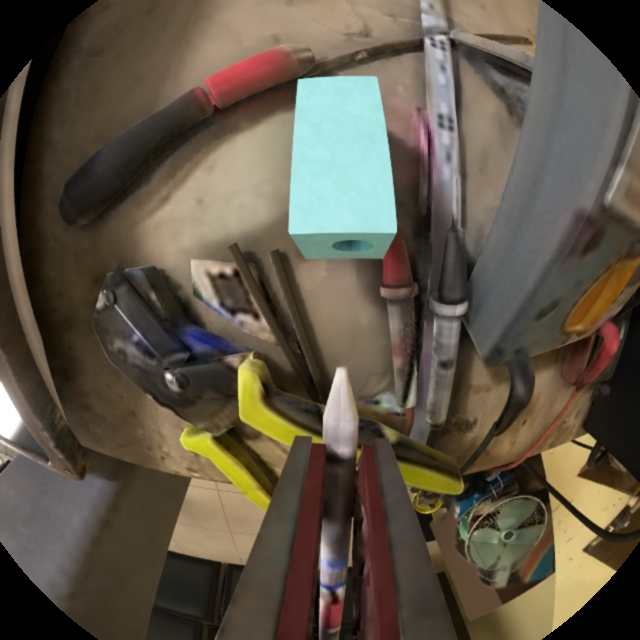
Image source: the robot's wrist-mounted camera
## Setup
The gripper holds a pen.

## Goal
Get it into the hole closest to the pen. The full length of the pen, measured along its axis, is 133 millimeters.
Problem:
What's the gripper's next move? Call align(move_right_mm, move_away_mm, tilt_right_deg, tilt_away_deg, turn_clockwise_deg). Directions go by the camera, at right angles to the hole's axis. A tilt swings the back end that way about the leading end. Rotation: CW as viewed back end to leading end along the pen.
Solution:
align(2.3, 7.4, 0, 1, 0)
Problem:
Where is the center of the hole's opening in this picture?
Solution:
(352, 246)
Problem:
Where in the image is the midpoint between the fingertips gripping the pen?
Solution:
(339, 479)
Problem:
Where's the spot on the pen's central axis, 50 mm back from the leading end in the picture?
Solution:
(334, 551)
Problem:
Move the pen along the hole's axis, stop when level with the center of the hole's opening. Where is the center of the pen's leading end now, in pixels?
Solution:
(341, 235)
